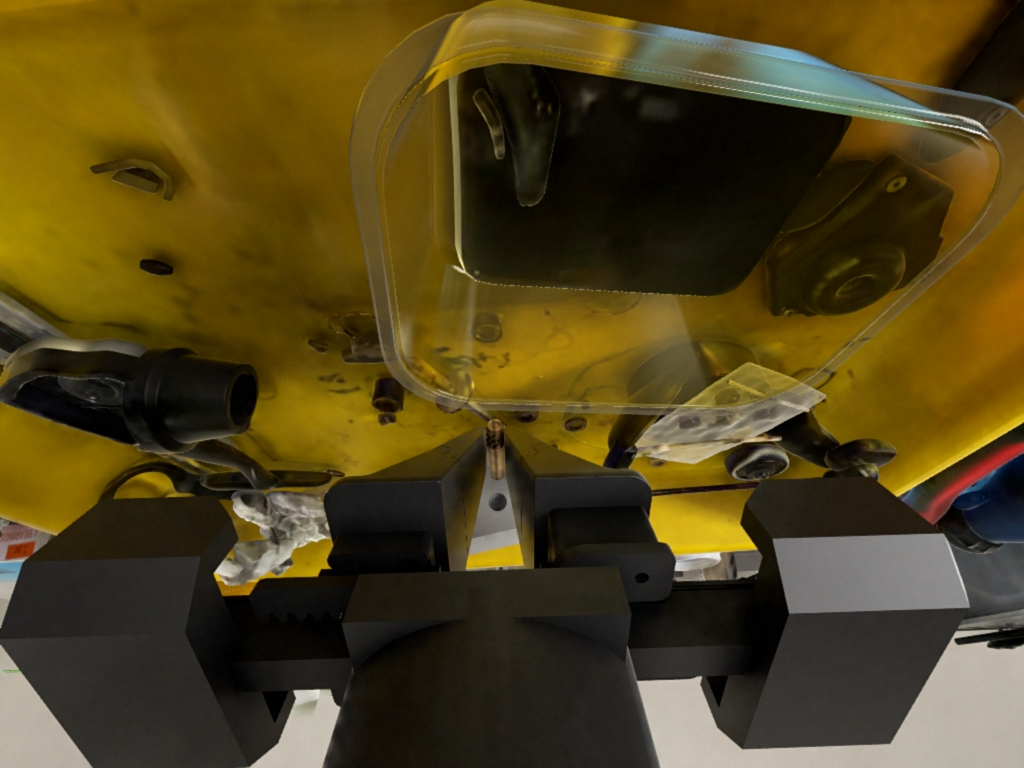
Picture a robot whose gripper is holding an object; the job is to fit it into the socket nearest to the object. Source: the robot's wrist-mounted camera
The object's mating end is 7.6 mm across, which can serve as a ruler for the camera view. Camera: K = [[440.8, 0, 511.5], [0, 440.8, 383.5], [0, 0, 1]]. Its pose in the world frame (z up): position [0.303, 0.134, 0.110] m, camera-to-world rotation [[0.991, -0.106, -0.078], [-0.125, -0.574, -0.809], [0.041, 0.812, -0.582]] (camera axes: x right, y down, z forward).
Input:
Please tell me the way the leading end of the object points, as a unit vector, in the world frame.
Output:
[-0.12, -0.98, 0.19]
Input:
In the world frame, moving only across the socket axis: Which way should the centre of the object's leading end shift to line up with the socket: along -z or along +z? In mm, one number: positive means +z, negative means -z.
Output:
8
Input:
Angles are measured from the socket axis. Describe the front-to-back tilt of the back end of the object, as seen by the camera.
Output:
Leaning away from the camera
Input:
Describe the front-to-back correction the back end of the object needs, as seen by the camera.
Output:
Leaning toward the camera
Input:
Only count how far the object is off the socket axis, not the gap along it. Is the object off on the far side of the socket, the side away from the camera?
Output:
Yes
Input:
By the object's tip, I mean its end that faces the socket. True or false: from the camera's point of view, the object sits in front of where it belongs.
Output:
False
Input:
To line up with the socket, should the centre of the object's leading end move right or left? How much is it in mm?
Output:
0 mm
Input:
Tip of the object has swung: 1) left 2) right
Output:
2
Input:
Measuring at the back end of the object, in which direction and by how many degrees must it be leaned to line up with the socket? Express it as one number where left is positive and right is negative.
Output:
-2°
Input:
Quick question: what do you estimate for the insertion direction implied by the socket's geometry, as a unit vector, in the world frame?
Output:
[-0.16, -0.99, 0.00]
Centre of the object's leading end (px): [497, 473]
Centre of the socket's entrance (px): [497, 501]
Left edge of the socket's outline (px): [488, 501]
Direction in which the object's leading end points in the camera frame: [0.01, 0.72, 0.69]
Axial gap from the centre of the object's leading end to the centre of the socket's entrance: 13 mm
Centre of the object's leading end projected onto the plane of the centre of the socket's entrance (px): [497, 485]
